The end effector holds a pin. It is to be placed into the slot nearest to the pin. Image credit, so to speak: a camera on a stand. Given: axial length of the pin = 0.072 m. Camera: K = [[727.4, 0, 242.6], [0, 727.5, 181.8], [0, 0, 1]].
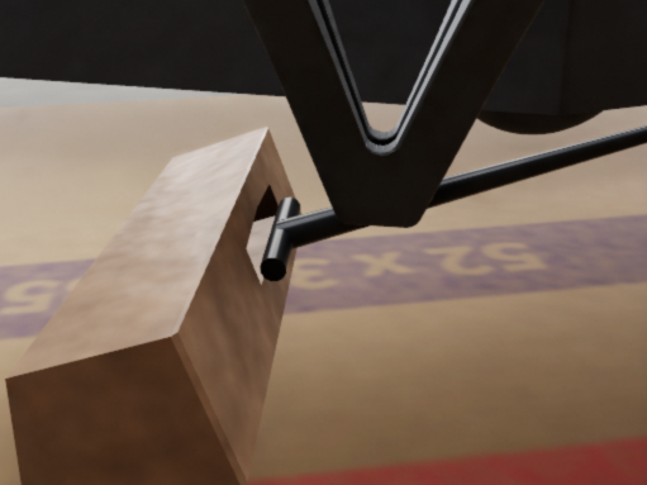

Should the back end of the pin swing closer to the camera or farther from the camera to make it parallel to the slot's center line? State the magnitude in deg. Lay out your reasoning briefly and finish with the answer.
If it were straight, the pin would be seen about 75° from end-on
It's seen about 75° from end-on
Its back end leans 75 - 75 = 0°
Answer: 0°
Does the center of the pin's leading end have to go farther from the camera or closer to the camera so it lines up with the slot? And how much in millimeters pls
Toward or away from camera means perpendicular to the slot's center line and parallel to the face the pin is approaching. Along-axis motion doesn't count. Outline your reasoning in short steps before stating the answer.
Leading end at [270, 238], slot at [265, 229]
Gap along the axis ≈ 0.4 mm
Pushed straight in, it lands at [268, 239]
Its miss has a component of 0.0 px farther from the camera
Scale that way ≈ 1.35 px/mm
Offset = 0.0 / 1.35 = 0.0 mm
Answer: 0.0 mm
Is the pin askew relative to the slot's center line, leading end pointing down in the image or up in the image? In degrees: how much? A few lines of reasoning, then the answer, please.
Leading end at [270, 238]
50 mm back along its center line: [533, 165]
If it were straight, that would be at [533, 164]
The difference has a component of 1.3 px down in the image
At about 5.68 px/mm, that's 1.3 / 5.68 = 0.2 mm
Its back end leans asin(0.2 / 50) = 0° that way
Answer: 0°
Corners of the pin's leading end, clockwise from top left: [275, 201], [282, 219], [264, 283], [256, 262]
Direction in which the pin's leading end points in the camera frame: [-0.92, 0.28, 0.27]
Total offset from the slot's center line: 2.0 mm
